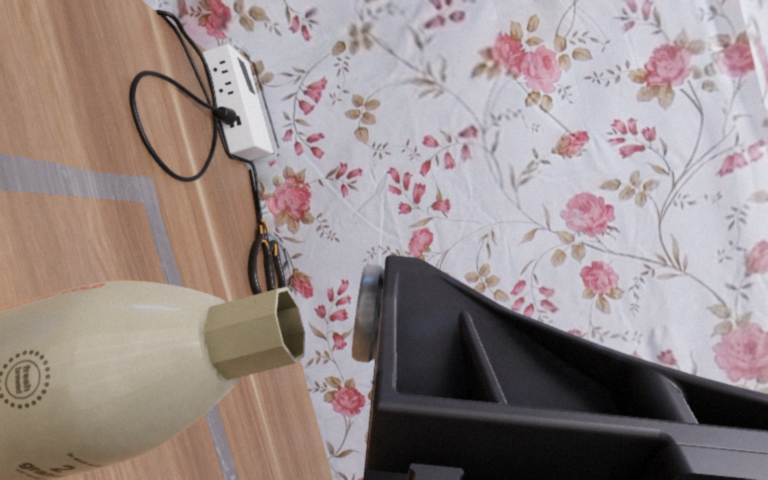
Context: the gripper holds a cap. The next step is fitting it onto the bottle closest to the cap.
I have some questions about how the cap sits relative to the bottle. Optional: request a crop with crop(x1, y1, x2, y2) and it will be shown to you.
crop(230, 160, 430, 360)
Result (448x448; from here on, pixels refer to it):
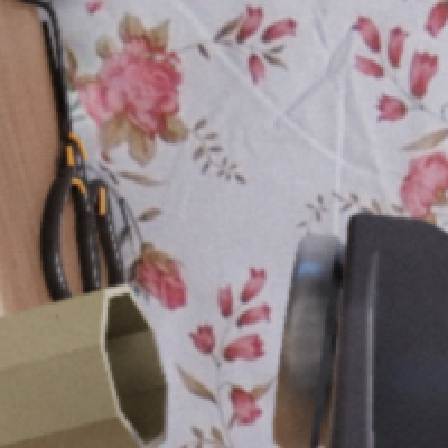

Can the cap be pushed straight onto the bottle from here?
No. Tilt the cap's tail end 22° toward the top of the picture and 8° toward the viewer, pivoting on its leading end. Shift the cap 2 mm toward the top of the picture. Then guide it straight on.

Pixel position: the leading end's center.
[287, 338]

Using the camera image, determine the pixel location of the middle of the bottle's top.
[136, 366]

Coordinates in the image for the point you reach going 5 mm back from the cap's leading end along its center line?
[319, 342]

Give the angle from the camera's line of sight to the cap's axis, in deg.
87

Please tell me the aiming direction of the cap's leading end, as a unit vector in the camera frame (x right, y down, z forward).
[-0.99, -0.12, 0.02]

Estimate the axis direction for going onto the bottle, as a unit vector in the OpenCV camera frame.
[-0.96, 0.26, 0.10]

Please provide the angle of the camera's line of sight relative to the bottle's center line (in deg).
71

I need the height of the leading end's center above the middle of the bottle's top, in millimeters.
24

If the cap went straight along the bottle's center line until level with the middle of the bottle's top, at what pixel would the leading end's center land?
[138, 377]

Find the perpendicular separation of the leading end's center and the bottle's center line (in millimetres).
2
